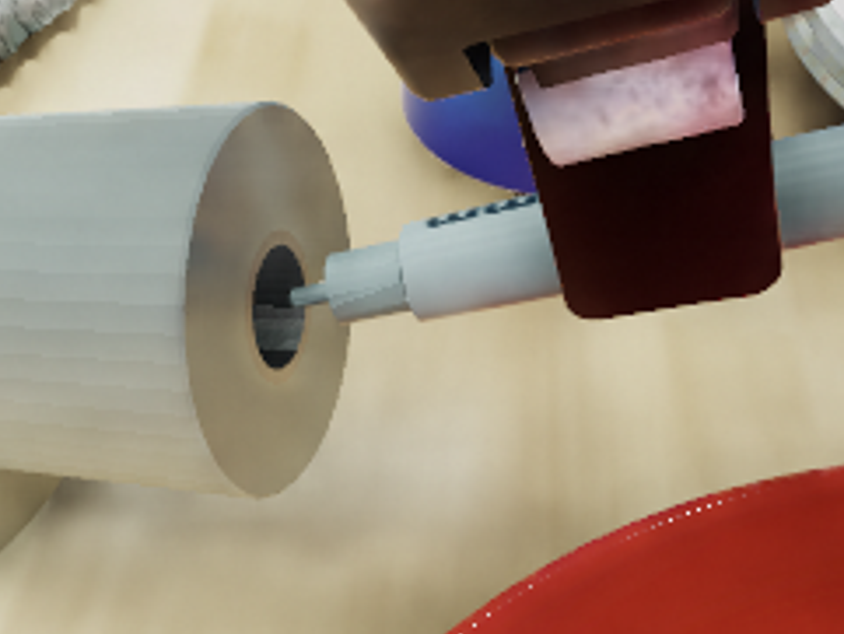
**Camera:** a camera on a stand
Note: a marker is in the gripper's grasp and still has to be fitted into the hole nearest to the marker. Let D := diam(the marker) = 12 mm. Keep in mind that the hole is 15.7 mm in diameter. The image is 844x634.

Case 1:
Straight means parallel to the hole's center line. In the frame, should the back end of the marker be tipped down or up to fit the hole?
down
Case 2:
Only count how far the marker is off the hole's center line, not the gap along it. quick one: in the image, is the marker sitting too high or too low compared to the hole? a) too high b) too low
a
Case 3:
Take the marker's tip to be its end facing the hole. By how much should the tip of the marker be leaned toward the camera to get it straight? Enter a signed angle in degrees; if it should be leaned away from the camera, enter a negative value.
-3.8°
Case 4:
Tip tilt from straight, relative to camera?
3.8° toward the camera.
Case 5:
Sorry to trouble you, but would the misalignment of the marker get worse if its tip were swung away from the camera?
No
